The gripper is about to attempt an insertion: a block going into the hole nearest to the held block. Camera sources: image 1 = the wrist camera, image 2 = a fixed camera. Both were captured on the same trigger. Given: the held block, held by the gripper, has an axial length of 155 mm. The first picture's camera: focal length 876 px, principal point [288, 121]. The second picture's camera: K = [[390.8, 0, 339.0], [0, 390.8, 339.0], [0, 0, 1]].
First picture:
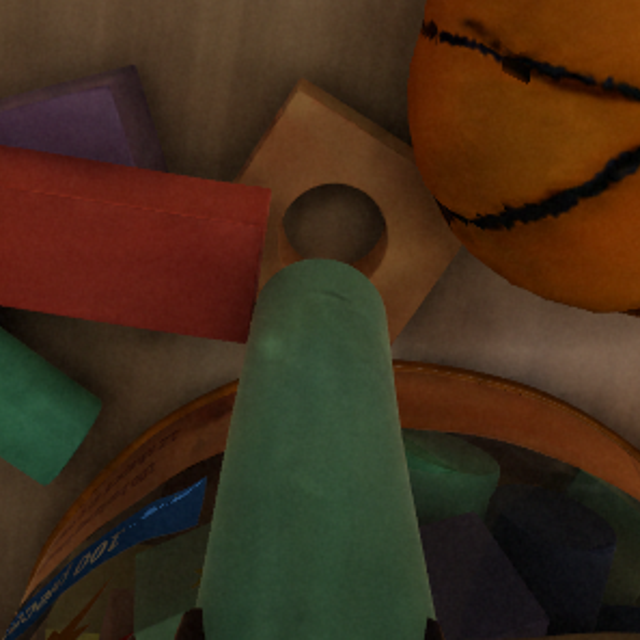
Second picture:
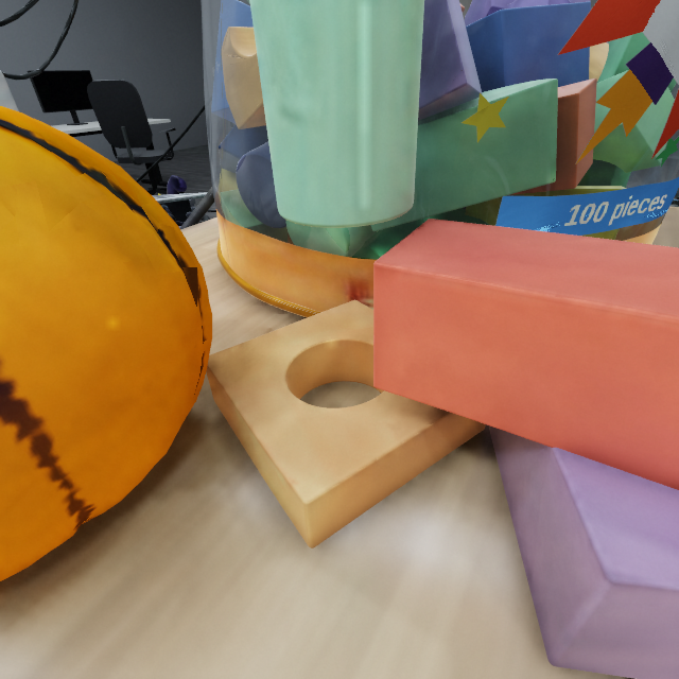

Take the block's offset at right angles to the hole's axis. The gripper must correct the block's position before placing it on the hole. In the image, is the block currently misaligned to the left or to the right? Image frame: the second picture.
To the right
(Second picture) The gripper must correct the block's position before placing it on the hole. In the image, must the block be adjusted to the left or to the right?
To the left
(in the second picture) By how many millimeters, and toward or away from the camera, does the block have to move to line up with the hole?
1 mm toward the camera.
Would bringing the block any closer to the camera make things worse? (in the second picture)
No
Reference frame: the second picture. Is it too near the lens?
No
